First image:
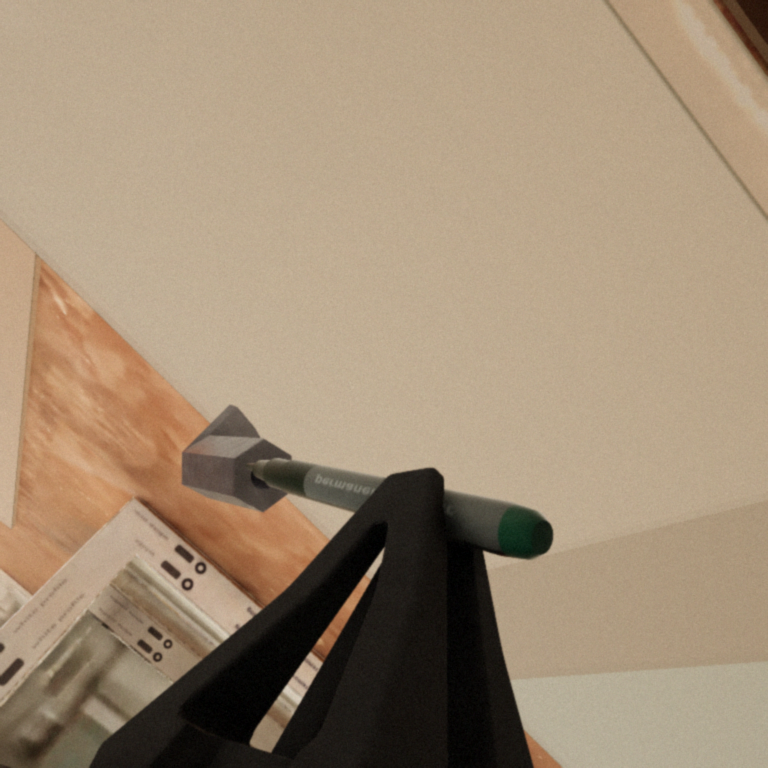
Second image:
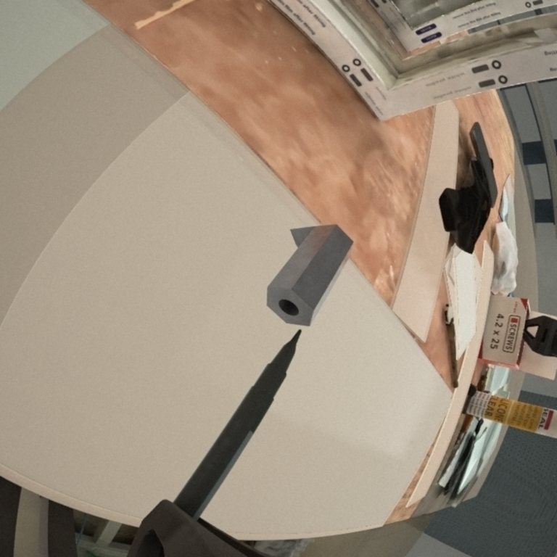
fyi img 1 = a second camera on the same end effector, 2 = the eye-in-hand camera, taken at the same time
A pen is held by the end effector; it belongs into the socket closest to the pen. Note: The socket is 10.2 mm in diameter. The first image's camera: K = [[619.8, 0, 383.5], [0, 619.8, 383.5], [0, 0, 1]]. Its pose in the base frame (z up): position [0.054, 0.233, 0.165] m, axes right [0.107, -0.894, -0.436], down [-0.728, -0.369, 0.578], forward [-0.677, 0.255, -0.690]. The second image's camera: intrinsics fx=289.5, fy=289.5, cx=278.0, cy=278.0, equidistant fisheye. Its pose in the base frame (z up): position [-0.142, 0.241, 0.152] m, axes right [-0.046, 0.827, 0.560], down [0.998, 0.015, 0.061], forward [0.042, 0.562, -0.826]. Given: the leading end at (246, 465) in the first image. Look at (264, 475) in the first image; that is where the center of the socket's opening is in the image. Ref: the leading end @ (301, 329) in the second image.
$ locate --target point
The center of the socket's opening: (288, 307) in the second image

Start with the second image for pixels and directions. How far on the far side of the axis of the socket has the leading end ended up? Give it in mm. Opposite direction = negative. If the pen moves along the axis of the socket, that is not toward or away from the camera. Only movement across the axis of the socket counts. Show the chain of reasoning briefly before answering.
The second image: leading end at (301, 329), socket at (288, 307)
The first image: leading end at (246, 465), socket at (264, 475)
Let g be the gap along the axis, d the offset away from the second image's camera, and s the offset to the right in the second image
s ≈ 9.7 mm
In the second image it looks 4.7 mm out along the axis: 0.84 g + 0.54 d - 0.02 s = 4.7
In the first image it looks -2.4 mm across the axis (down is positive): -1.0 d - 0.01 s = -2.4
Solving: g = 4.3 mm, d = 2.3 mm
So: +2.3
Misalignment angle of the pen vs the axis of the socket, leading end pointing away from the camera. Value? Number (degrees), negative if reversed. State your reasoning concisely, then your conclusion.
If it were straight, the pen would be seen about 59° from end-on
It's seen about 57° from end-on
Its back end leans 59 - 57 = 2° closer to the camera, so its leading end points farther from the camera
So: +2
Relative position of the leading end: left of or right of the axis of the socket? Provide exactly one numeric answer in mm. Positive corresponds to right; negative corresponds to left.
+9.7
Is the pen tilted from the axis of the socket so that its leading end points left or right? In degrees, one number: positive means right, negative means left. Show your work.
Leading end at (301, 329)
50 mm back along its center line: (241, 427)
If it were straight, that would be at (238, 426)
The difference has a component of 2.4 px right
At about 2.75 px/mm, that's 2.4 / 2.75 = 0.9 mm
Its back end leans asin(0.9 / 50) = 1° that way, so its leading end points left
So: -1
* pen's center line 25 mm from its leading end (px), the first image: (279, 473)
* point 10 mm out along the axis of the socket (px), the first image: (277, 477)
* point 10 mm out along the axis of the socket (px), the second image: (277, 324)
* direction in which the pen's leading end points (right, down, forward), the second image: [0.47, -0.62, 0.63]
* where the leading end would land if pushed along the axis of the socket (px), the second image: (305, 321)
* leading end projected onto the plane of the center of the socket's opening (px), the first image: (240, 464)
